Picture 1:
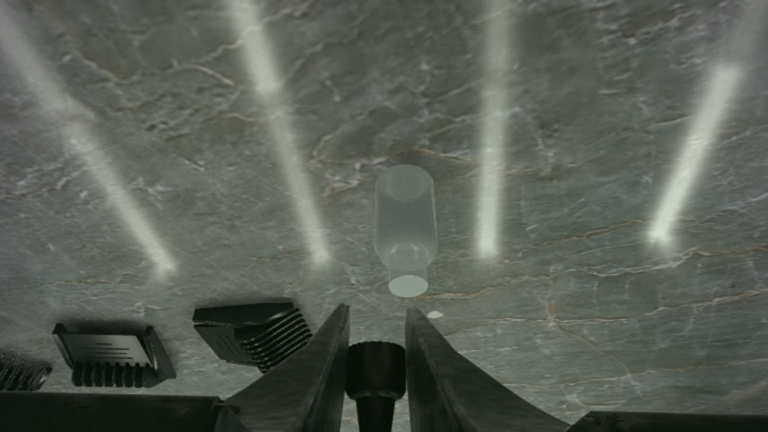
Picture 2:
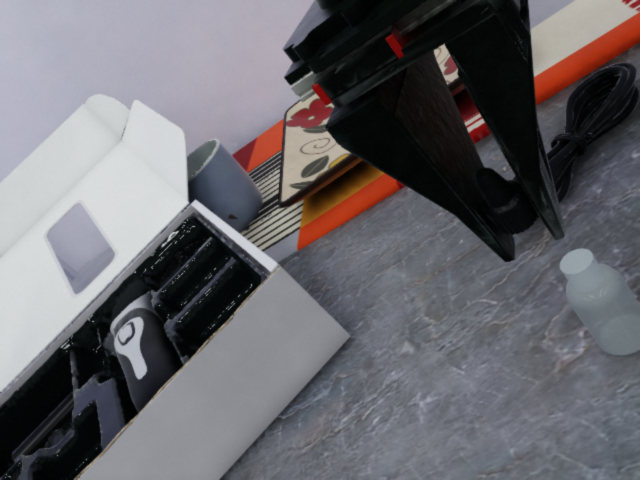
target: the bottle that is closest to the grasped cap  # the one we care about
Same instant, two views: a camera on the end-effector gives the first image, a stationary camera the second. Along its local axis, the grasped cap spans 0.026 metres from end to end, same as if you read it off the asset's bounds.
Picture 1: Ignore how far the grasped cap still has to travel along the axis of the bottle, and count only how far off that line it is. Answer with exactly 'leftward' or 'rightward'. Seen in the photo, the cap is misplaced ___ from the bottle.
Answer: leftward
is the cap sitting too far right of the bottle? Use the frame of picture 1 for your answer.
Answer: no
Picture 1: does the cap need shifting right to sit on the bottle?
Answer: yes
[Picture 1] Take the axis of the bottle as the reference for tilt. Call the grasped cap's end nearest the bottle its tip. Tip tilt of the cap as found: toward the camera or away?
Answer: As found, the tip is tilted 11° toward the camera.
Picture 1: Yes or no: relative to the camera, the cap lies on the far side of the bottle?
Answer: No
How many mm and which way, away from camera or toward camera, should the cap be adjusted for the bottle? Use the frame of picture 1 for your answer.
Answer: 5.7 mm away from the camera.
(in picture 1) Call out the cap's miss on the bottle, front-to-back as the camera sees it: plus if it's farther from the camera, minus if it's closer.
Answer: -5.7 mm
